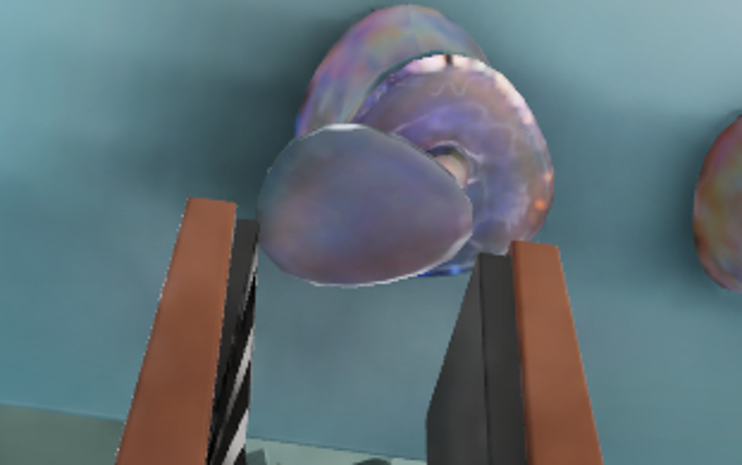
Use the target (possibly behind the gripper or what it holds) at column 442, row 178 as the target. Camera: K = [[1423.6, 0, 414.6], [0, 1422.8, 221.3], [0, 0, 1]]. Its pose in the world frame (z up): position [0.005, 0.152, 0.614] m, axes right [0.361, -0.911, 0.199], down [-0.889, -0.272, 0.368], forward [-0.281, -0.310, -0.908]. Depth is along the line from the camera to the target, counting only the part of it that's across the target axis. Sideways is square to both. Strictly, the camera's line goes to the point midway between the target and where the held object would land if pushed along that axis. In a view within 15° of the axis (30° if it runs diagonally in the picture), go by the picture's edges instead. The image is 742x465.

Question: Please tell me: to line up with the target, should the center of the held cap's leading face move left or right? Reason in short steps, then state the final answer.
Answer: Leading end at [359, 207], target at [442, 178]
Gap along the axis ≈ 6.1 mm
Pushed straight on, it lands at [349, 184]
Its miss has a component of 84.2 px left
Scale that way ≈ 10.39 px/mm
Offset = 84.2 / 10.39 = 8.1 mm
So: right
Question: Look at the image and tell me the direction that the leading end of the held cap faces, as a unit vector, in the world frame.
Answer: [0.42, -0.02, -0.91]
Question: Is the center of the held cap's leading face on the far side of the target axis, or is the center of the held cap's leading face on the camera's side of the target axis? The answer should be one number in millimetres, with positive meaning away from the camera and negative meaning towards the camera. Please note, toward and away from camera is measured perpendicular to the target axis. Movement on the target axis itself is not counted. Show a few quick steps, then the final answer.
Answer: Leading end at [359, 207], target at [442, 178]
Gap along the axis ≈ 6.1 mm
Pushed straight on, it lands at [349, 184]
Its miss has a component of 39.3 px towards the camera
Scale that way ≈ 9.57 px/mm
Offset = 39.3 / 9.57 = 4.1 mm
So: -4.1
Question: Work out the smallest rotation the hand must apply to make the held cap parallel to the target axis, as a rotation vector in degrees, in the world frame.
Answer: [1, 25, 0]
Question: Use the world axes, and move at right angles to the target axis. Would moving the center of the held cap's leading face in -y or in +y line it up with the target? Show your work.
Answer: Move right ≈ 8.1 mm, along [0.74, -0.67, 0.00]
Move away from the camera ≈ 4.1 mm, along [-0.67, -0.74, 0.00]
y: 8.1 × -0.67 + 4.1 × -0.74 = -8.5 mm
So: -y
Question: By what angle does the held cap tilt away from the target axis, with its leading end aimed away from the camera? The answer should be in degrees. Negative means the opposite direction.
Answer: -16
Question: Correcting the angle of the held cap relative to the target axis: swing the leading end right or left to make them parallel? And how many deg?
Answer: 19° left
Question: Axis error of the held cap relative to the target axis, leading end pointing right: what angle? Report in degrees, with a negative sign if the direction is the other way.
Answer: 19
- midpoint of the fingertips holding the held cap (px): [352, 324]
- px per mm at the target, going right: 10.3
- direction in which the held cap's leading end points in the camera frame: [-0.01, -0.70, 0.71]
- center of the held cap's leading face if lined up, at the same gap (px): [456, 200]
